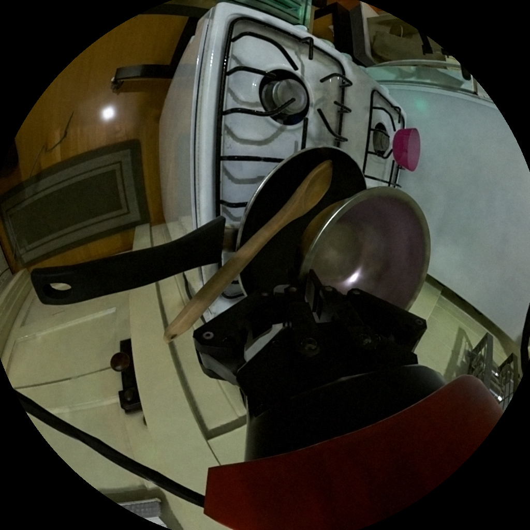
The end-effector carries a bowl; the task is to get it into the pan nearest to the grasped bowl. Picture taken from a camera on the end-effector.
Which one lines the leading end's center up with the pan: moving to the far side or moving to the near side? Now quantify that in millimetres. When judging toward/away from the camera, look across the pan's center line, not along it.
Can't tell exactly from this view: somewhere between 8.0 mm to the near side and 4.0 mm to the far side. I'd look again from closer, or from another side.
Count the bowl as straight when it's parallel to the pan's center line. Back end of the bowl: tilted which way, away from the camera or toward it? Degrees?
Toward the camera, 25°
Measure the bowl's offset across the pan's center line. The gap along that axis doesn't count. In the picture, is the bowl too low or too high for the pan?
It's too low in the picture.
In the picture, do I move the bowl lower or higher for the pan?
Move it higher in the picture.
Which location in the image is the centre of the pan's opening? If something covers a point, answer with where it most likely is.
[320, 239]
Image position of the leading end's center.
[336, 253]
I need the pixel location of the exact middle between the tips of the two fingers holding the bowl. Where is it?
[299, 279]
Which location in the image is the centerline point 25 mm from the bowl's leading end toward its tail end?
[346, 259]
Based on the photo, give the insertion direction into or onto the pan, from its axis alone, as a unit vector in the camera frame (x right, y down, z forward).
[-0.54, -0.48, 0.70]
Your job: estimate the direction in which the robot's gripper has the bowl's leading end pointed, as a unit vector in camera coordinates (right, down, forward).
[-0.18, -0.35, 0.92]
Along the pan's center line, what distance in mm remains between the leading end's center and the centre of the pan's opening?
34.6 mm
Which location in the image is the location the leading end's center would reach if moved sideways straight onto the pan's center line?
[338, 250]
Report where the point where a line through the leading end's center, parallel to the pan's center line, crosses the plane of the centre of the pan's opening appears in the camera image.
[318, 242]
